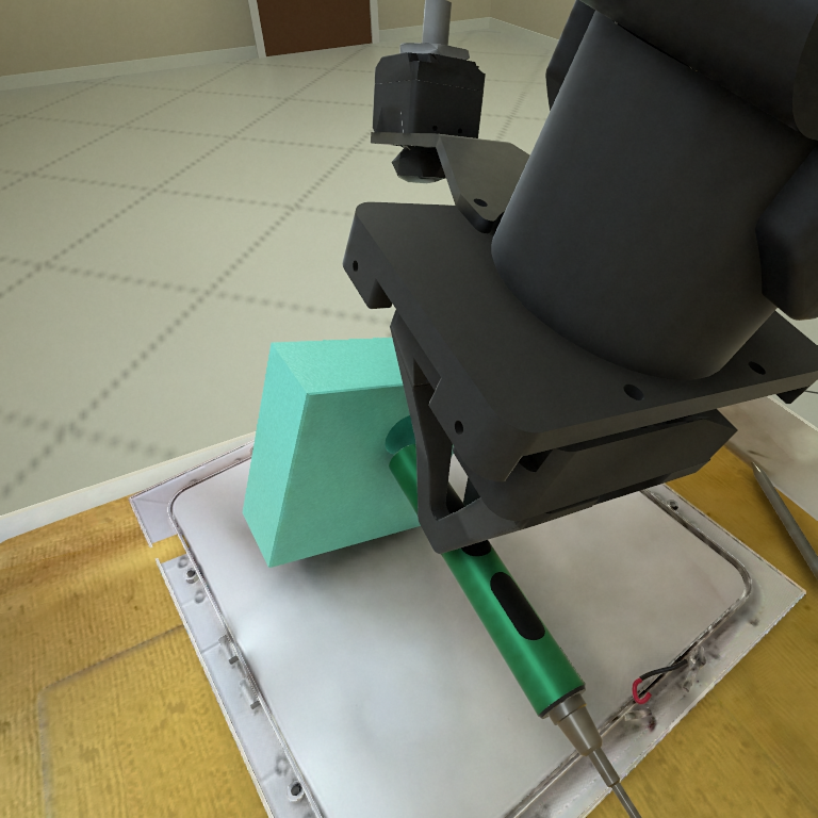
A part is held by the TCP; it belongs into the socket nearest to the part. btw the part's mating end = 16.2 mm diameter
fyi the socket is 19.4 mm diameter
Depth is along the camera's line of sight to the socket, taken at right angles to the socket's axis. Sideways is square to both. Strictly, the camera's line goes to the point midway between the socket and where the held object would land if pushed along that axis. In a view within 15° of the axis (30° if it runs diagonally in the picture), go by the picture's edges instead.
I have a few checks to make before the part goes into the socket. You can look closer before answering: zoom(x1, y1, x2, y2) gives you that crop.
zoom(330, 340, 540, 550)
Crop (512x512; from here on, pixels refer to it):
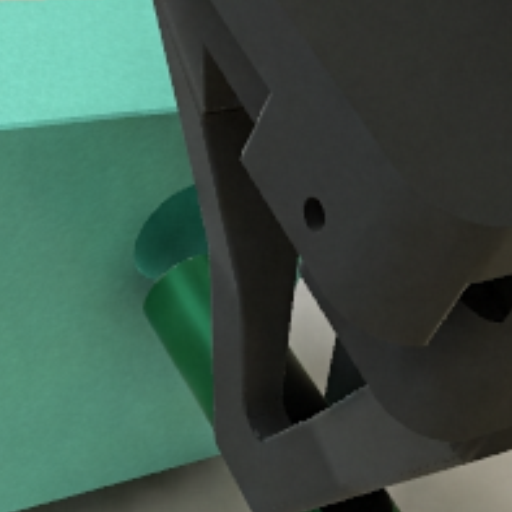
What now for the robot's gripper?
Swing the part's back end 5° right and 3° closer to the camera, pivoting on its leading end. Shift the part 5.5 mm right and 4.6 mm closer to the camera. Then push it straight in.
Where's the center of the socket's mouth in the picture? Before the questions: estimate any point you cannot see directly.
(188, 231)
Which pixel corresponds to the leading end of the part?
(187, 286)
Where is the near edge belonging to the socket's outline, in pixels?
(164, 201)
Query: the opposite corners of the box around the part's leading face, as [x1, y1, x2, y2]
[141, 249, 233, 321]
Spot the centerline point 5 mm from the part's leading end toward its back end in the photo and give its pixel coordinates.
(202, 310)
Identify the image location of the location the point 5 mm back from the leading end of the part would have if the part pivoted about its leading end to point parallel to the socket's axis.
(204, 307)
